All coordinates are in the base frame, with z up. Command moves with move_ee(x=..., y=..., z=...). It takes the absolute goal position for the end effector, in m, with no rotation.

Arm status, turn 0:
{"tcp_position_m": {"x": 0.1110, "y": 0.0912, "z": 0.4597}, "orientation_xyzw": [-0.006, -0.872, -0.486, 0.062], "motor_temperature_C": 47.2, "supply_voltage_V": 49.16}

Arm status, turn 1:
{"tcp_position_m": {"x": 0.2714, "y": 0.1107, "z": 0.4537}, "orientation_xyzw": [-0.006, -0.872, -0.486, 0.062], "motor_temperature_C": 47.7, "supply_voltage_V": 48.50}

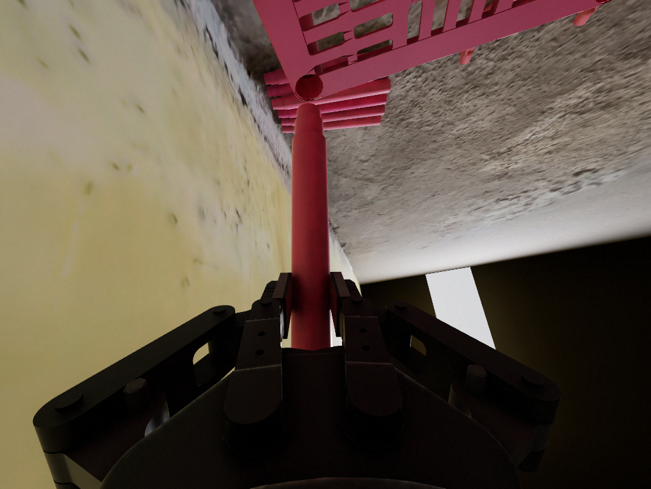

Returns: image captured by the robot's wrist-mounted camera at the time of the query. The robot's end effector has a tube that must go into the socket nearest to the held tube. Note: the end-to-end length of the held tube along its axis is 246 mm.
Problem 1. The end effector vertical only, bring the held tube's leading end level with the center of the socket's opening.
move_ee(x=0.2714, y=0.1107, z=0.4303)

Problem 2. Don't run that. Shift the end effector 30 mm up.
move_ee(x=0.2714, y=0.1107, z=0.4837)
